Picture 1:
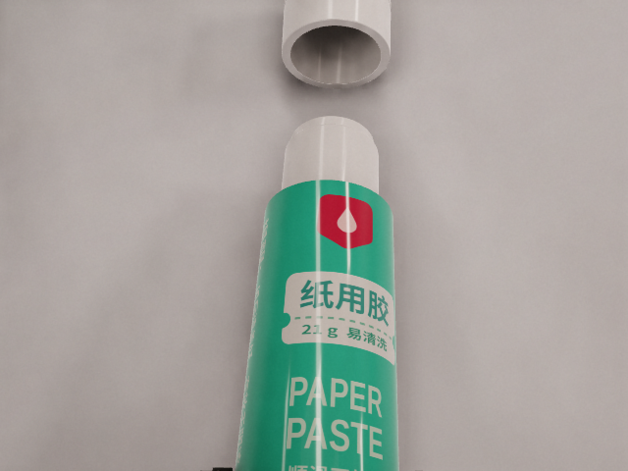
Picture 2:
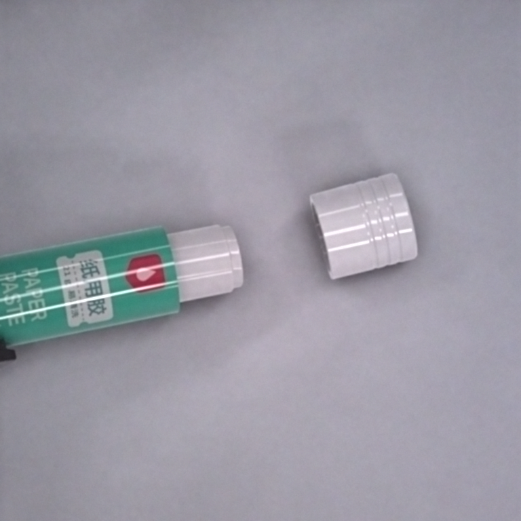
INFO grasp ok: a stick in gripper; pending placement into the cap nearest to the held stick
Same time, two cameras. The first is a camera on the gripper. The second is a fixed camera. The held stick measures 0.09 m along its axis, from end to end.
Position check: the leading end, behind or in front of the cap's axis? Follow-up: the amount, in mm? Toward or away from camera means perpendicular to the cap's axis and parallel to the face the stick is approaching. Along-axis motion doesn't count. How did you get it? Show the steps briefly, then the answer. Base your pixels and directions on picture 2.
Picture 2: leading end at [235, 256], cap at [320, 237]
Picture 1: leading end at [332, 145], cap at [335, 57]
Let g be the gap along the axis, d the offset away from picture 2's camera, and s the offset downward in picture 2
s ≈ -0.9 mm
In picture 2 it looks 25.0 mm out along the axis: 1.0 g + 0.06 d = 25.0
In picture 1 it looks 17.9 mm out along the axis: 0.79 g + 0.6 d + 0.16 s = 17.9
Solving: g = 25.2 mm, d = -3.1 mm
=> In front, 3.1 mm
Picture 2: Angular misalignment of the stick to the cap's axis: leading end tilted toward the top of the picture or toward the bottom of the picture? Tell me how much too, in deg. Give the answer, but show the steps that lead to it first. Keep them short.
Leading end at [235, 256]
50 mm back along its center line: [61, 290]
If it were straight, that would be at [65, 300]
The difference has a component of 10.5 px toward the top of the picture
At about 3.56 px/mm, that's 10.5 / 3.56 = 2.9 mm
Its tail end leans asin(2.9 / 50) = 3° that way, so its leading end points toward the bottom of the picture
=> Down, 3 degrees
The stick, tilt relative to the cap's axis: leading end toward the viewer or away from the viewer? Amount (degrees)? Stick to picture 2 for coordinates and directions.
Away, 11 degrees
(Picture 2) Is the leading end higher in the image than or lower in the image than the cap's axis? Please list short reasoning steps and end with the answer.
Leading end at [235, 256], cap at [320, 237]
Gap along the axis ≈ 25.3 mm
Pushed straight in, it lands at [320, 233]
Its miss has a component of 3.2 px toward the top of the picture
Scale that way ≈ 3.49 px/mm
Offset = 3.2 / 3.49 = 0.9 mm
=> Higher
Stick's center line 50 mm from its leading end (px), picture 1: [321, 370]
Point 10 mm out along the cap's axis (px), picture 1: [334, 93]
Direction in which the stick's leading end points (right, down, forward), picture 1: [0.05, -0.83, 0.55]
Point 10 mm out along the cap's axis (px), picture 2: [287, 245]
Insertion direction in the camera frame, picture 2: [0.97, -0.25, 0.02]
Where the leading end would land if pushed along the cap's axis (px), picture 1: [335, 47]
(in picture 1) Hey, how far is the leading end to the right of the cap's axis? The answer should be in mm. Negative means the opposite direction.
-0.1
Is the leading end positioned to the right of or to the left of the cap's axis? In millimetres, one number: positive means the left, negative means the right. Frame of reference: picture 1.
0.1
